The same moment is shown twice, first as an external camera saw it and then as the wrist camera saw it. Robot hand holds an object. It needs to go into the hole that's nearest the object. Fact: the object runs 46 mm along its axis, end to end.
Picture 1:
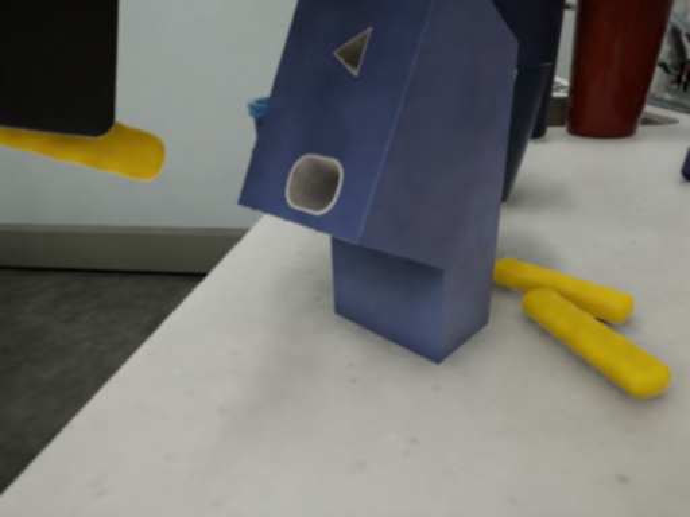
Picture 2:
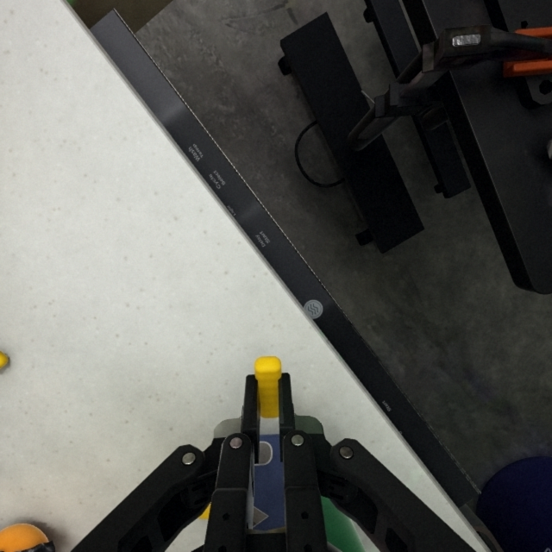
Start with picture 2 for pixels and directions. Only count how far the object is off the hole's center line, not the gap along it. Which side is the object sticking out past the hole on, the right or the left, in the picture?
right

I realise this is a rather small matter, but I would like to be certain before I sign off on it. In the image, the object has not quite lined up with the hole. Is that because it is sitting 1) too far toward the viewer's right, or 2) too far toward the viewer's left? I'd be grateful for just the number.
1

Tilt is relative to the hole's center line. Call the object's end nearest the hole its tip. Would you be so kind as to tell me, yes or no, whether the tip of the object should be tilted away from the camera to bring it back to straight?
Yes

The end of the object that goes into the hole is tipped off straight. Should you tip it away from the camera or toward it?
away

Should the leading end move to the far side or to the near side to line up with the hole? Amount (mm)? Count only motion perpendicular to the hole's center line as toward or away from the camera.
near side, 5.8 mm

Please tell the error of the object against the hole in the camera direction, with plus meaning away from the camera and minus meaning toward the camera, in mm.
+5.8 mm
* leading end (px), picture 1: (156, 160)
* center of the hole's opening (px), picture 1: (312, 183)
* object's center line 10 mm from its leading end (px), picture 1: (105, 145)
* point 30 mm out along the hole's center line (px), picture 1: (208, 141)
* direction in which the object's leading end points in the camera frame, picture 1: [0.64, 0.12, 0.76]
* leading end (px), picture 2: (270, 413)
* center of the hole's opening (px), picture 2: (257, 453)
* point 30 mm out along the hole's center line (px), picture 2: (254, 428)
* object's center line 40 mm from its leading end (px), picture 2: (268, 368)
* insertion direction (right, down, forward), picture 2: [0.01, 0.79, 0.61]
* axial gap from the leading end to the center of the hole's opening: 34.8 mm
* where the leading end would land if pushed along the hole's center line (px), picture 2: (271, 442)
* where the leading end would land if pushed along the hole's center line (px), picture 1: (282, 202)

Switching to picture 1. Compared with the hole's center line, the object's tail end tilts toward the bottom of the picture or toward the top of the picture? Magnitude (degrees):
down, 2°

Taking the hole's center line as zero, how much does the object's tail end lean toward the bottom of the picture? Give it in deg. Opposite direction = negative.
2
